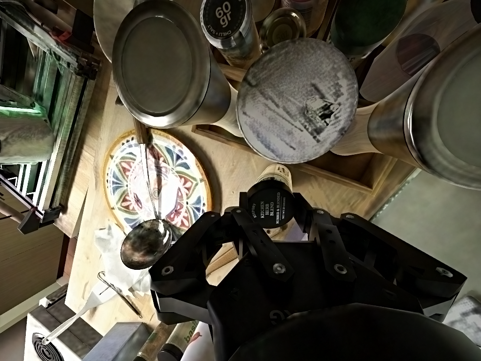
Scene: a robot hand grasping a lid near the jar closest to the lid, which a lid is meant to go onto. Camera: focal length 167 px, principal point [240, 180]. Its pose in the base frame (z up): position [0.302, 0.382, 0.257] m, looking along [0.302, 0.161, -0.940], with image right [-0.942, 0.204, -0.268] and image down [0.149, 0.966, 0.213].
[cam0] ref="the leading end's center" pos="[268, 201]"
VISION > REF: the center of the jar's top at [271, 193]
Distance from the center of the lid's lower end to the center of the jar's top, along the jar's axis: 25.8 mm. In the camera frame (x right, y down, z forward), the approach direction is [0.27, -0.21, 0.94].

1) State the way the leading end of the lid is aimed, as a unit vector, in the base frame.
[0.20, -0.30, -0.93]
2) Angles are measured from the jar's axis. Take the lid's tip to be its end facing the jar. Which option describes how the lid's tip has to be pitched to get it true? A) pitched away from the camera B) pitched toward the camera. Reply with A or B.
A
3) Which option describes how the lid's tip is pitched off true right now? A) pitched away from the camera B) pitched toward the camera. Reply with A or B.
B
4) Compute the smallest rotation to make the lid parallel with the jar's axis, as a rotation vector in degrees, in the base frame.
[18, 12, 0]
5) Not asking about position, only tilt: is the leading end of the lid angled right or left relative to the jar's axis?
left
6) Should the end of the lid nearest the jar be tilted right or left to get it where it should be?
right
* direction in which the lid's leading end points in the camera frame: [0.00, -0.46, 0.89]
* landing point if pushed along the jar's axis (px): [271, 193]
